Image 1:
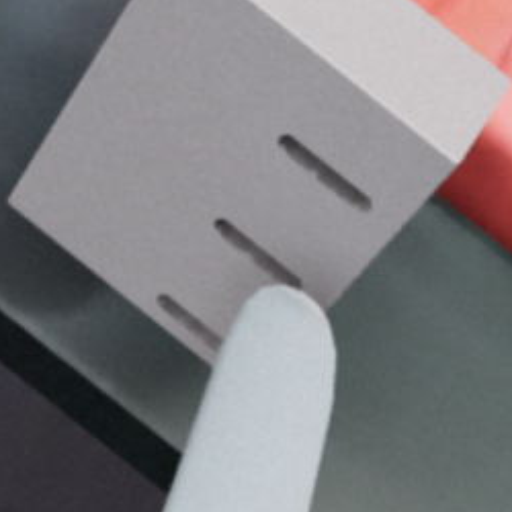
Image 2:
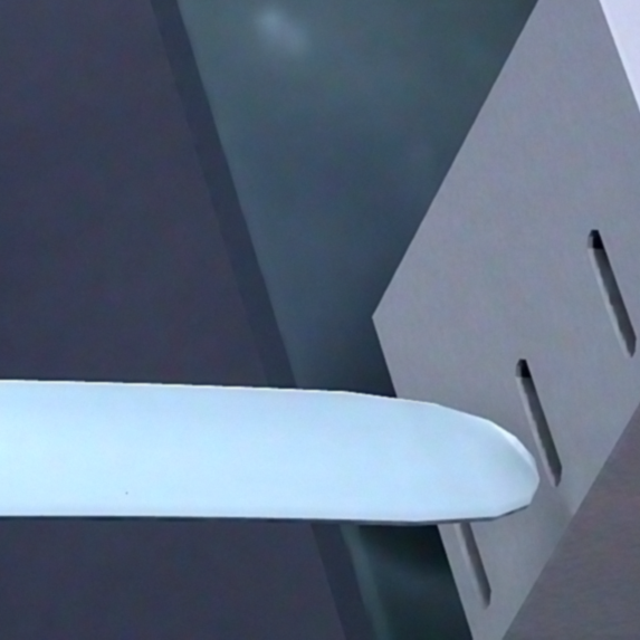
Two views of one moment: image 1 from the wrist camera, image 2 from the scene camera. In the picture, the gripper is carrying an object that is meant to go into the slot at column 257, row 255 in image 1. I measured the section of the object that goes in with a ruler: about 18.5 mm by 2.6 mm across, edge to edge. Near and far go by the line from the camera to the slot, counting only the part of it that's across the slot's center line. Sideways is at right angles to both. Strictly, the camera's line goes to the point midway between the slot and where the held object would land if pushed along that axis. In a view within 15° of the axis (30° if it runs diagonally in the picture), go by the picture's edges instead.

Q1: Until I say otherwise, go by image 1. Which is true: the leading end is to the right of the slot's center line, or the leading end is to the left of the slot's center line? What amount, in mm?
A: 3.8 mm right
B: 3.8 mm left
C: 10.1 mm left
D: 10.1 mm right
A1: D
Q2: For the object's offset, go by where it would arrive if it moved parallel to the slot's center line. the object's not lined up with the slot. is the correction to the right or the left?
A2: to the left
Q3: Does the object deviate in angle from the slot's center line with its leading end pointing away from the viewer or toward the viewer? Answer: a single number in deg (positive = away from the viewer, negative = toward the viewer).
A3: 10
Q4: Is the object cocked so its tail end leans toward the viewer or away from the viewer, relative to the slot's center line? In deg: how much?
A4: Toward, 10 degrees
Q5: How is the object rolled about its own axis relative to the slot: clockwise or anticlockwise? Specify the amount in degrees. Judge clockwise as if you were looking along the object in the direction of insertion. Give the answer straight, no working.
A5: Anticlockwise, 2 degrees
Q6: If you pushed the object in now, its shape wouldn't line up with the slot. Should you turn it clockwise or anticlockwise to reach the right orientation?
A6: Turn it clockwise.
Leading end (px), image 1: (298, 296)
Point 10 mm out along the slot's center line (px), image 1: (234, 286)
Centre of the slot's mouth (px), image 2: (538, 422)
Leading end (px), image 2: (529, 464)
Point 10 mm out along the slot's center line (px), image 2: (465, 419)
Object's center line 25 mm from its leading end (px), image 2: (370, 459)
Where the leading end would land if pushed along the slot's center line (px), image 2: (569, 466)
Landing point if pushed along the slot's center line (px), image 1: (310, 279)
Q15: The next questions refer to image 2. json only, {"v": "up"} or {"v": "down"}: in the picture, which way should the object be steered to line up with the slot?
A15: {"v": "up"}
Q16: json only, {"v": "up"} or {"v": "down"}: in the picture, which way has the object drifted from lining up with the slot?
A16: {"v": "down"}
